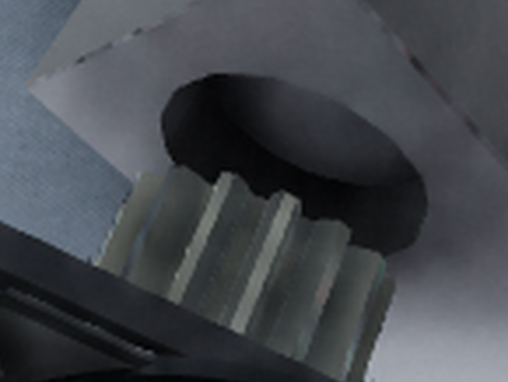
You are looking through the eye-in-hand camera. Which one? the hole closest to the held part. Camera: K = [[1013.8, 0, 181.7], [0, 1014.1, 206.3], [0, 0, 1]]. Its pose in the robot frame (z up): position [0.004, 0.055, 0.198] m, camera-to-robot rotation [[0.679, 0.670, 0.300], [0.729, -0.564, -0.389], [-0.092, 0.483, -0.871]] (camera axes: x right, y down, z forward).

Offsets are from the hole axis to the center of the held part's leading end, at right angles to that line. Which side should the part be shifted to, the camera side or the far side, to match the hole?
The camera side, 5 mm.
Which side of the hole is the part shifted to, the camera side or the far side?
The far side, 5 mm.
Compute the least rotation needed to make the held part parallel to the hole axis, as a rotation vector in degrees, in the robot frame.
[-5, -5, -3]
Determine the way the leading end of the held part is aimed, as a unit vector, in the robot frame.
[-0.21, 0.63, -0.75]
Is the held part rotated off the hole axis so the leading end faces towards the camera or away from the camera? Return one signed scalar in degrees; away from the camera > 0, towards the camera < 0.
-7
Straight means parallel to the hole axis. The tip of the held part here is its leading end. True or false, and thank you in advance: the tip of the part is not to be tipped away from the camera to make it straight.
False
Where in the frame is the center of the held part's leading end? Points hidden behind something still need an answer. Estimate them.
(259,240)
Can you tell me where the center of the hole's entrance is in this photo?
(289,174)
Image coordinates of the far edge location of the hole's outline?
(260,235)
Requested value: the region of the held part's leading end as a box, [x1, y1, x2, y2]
[130, 163, 396, 306]
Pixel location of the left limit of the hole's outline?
(160,112)
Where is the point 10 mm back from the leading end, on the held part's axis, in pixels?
(235,299)
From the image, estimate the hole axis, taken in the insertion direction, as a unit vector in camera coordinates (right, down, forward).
[0.42, -0.78, 0.46]
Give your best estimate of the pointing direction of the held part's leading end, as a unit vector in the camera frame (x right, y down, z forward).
[0.38, -0.85, 0.35]
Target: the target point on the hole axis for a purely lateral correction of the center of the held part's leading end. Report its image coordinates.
(264,225)
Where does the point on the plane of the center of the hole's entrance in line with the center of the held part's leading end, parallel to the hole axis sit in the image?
(283,190)
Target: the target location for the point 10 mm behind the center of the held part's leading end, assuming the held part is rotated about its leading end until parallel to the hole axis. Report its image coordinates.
(233,295)
